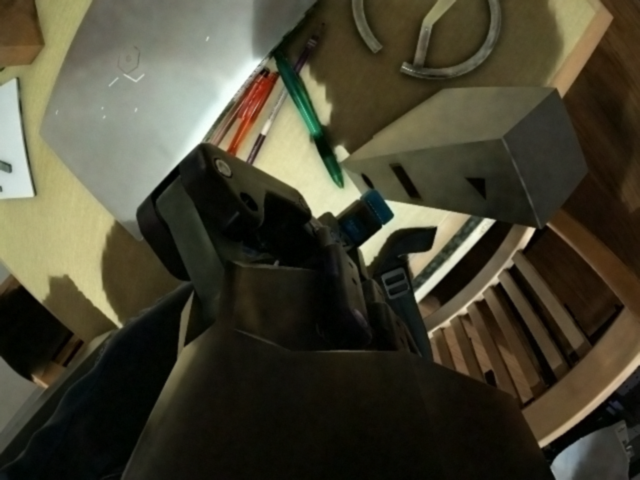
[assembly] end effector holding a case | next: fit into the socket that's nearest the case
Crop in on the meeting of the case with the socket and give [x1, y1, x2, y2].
[320, 140, 430, 250]
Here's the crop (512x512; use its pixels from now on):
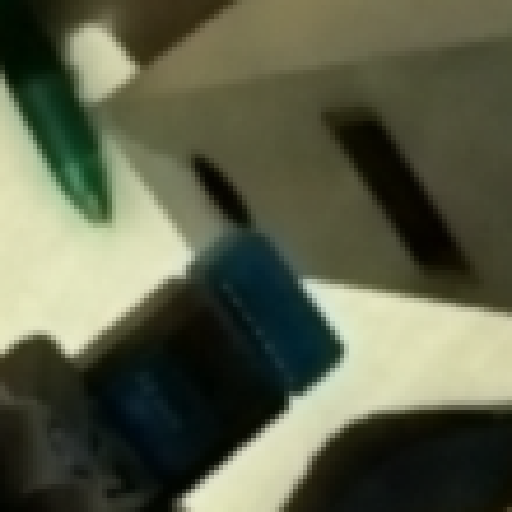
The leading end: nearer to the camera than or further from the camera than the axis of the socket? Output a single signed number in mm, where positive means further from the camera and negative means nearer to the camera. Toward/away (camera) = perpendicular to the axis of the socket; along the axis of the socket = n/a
-0.1
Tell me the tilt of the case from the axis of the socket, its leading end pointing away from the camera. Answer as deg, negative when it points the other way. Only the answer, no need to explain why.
-0.5
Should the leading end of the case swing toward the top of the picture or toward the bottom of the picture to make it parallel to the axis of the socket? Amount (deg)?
1.3° down
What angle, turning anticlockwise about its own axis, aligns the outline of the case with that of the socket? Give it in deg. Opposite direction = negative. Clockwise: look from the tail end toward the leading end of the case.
-0.8
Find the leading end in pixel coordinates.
(293, 288)
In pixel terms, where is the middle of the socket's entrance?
(400, 197)
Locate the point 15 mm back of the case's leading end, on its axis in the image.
(196, 369)
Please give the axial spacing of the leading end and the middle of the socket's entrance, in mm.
17.7
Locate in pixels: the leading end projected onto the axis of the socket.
(290, 285)
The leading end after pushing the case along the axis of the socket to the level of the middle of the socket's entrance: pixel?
(403, 200)
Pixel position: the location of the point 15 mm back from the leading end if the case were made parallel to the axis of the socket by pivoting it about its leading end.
(194, 366)
